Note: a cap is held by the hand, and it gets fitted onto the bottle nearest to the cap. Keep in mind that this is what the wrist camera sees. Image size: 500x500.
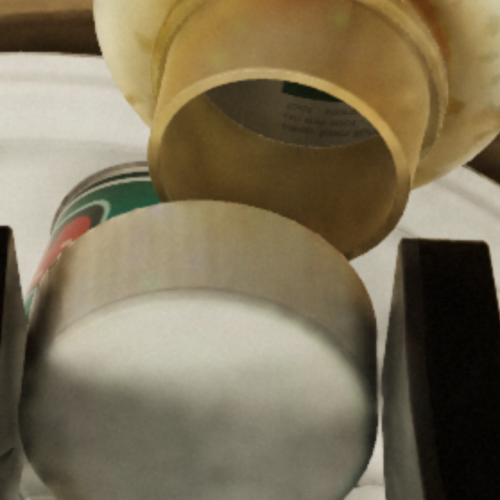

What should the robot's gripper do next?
Swing the cap's tail end 8 deg to the left and 8 deg further from the camera, pivoting on its leading end. Shift the cap 0.0026 m to the right and 0.0077 m nearer to the camera. Then guide it straight on.
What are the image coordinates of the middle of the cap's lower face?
(203, 334)
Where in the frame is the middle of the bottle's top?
(276, 176)
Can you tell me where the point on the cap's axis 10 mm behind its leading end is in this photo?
(199, 422)
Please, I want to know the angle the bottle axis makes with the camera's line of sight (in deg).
42
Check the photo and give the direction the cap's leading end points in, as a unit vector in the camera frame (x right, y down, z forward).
[0.00, -0.54, 0.84]
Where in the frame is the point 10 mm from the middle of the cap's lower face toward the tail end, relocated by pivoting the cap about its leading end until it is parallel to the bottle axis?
(177, 430)
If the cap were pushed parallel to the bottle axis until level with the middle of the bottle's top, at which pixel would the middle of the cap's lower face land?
(230, 232)
